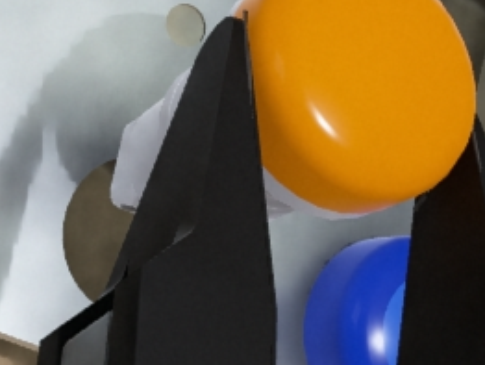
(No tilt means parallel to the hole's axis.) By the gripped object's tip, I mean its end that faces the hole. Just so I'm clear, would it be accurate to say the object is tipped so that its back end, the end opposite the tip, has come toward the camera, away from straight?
No
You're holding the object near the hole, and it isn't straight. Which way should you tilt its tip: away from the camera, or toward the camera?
away
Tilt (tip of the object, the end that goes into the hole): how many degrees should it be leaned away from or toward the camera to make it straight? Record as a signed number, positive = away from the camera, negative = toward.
6°
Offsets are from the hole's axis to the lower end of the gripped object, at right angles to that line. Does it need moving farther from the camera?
No.
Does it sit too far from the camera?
Yes.
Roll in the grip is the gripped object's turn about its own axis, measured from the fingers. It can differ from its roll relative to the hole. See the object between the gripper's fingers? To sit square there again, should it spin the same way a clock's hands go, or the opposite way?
It should spin the opposite way to a clock's hands, by 2°.
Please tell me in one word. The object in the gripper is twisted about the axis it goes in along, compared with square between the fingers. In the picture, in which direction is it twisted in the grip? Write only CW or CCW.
CW
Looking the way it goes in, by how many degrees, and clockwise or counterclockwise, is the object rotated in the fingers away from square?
It's rotated 2° clockwise away from square.
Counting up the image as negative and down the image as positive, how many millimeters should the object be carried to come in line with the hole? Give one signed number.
+6 mm
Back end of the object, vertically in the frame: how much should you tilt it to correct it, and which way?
9°, down
